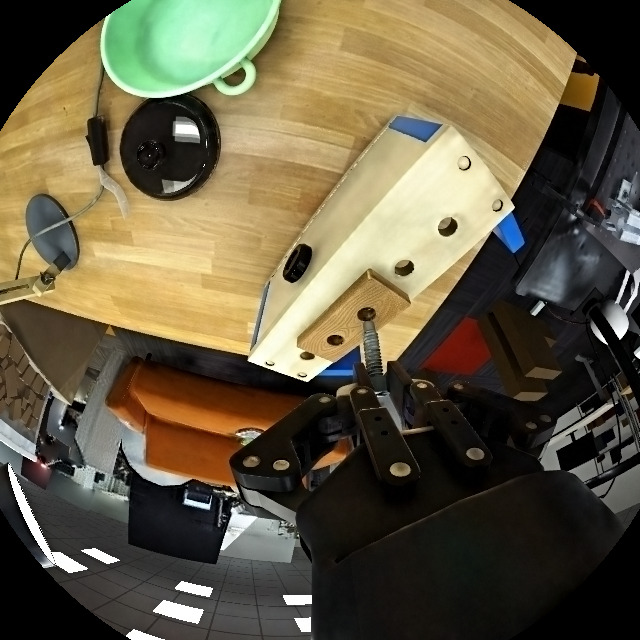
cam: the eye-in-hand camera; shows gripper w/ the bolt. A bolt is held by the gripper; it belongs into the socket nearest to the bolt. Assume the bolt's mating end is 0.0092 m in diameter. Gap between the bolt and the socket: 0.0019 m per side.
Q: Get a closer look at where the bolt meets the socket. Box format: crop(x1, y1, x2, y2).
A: crop(320, 270, 420, 370)
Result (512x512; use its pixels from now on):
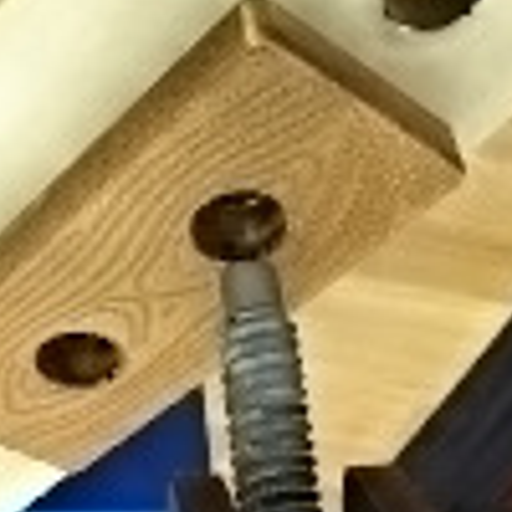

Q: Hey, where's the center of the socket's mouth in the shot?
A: (239, 226)

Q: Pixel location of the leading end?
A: (248, 272)

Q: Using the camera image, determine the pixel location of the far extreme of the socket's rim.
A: (244, 258)

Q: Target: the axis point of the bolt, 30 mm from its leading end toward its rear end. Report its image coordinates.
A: (274, 473)

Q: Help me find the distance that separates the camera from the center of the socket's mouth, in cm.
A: 18.1 cm

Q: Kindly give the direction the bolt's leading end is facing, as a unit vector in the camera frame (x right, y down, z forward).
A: [-0.03, -0.87, 0.50]

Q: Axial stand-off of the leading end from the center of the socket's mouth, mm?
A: 2.5 mm

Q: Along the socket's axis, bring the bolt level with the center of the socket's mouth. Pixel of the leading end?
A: (246, 259)

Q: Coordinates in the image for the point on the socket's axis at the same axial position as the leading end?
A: (241, 239)

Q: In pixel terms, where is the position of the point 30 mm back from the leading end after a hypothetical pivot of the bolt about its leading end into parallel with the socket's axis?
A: (274, 448)

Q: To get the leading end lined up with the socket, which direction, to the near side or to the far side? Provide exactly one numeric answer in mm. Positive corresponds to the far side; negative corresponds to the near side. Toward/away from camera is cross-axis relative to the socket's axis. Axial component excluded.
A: -6.7

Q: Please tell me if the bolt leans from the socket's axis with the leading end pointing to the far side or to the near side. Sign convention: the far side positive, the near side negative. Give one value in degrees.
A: -13

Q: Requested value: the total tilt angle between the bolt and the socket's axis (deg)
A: 13°
